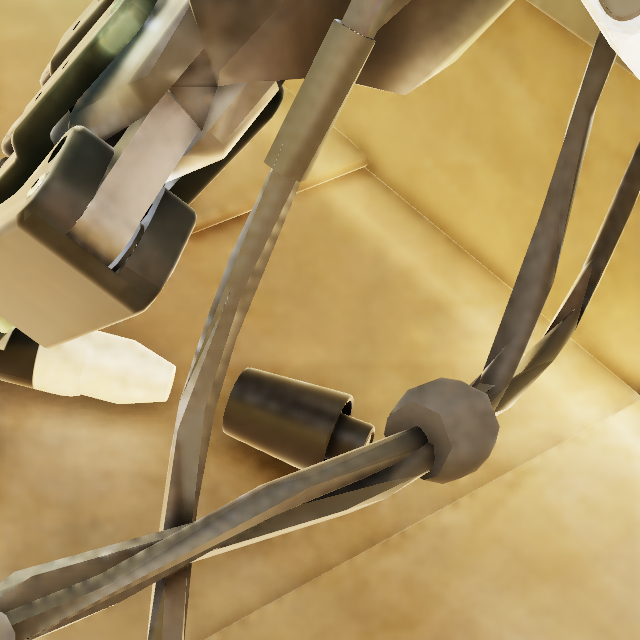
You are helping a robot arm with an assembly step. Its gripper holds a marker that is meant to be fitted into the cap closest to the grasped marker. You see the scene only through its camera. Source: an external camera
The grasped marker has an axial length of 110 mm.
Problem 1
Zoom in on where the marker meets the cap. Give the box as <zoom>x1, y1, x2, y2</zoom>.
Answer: <zoom>0, 190, 390, 580</zoom>
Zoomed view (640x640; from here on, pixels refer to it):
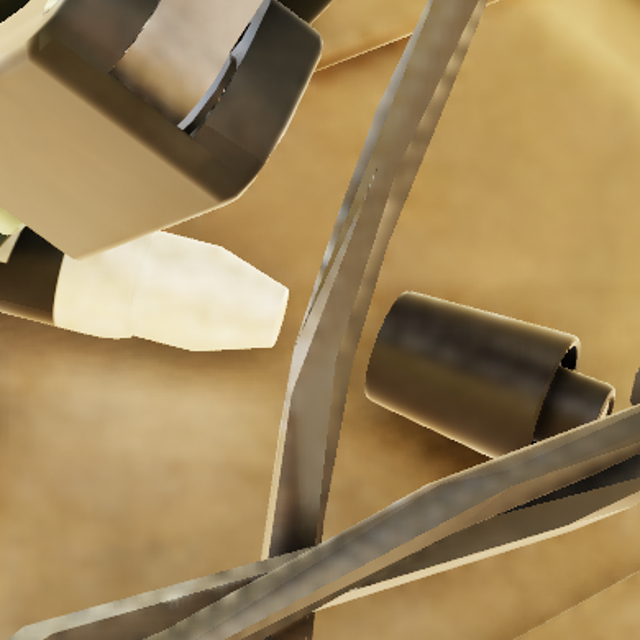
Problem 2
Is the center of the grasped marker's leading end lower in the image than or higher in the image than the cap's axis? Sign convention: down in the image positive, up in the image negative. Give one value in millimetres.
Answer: 1.6
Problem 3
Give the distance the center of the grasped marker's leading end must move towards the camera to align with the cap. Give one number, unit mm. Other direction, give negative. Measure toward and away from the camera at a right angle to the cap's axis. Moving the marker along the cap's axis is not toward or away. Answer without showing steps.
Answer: 1.7
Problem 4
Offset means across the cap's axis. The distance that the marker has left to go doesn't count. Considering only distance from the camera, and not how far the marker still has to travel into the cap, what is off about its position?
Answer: It is too far from the camera
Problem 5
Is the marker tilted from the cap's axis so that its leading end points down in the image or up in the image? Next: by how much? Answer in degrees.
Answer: up, 6 degrees
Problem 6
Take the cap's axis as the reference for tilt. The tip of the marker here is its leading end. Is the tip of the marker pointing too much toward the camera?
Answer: No
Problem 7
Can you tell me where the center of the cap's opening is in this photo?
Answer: (389,345)
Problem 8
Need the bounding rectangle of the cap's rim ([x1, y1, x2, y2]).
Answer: [367, 293, 411, 397]
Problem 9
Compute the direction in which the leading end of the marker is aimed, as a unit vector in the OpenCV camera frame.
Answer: [0.97, 0.25, -0.04]
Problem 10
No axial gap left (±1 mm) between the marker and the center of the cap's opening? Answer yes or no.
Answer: no
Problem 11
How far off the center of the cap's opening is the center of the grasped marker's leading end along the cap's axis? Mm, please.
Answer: 15.8 mm
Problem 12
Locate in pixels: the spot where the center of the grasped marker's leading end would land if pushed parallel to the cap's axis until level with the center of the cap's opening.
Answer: (388,357)
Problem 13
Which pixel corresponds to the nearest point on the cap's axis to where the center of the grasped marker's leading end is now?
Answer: (281,305)
